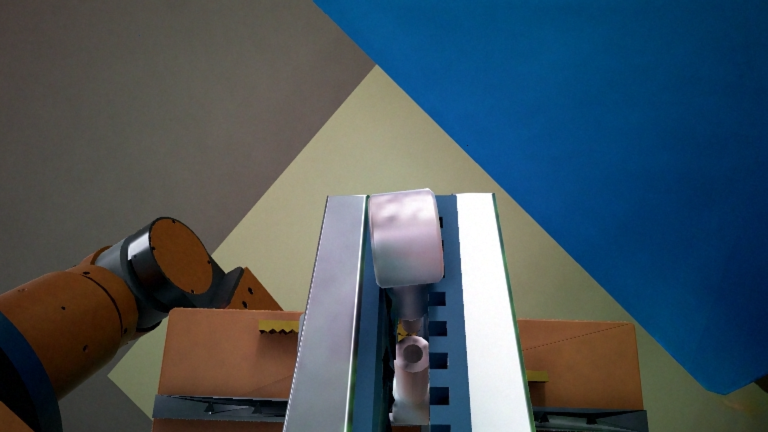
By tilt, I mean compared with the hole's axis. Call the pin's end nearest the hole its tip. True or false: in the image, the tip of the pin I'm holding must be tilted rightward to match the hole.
False
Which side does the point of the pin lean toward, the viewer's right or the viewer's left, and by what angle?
The viewer's right, 3.0°
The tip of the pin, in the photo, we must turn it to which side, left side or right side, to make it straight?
left
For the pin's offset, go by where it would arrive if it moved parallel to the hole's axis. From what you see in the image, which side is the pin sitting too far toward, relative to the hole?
The left
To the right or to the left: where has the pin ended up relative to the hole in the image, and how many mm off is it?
To the left, 0.9 mm
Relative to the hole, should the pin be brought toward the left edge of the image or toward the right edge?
It should be brought toward the right edge.
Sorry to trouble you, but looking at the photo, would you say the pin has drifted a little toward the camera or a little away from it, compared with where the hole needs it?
away
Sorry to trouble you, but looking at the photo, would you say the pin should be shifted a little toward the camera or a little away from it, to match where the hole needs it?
toward
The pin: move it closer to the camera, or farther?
Closer
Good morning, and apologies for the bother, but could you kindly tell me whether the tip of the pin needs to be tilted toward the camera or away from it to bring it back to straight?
Toward
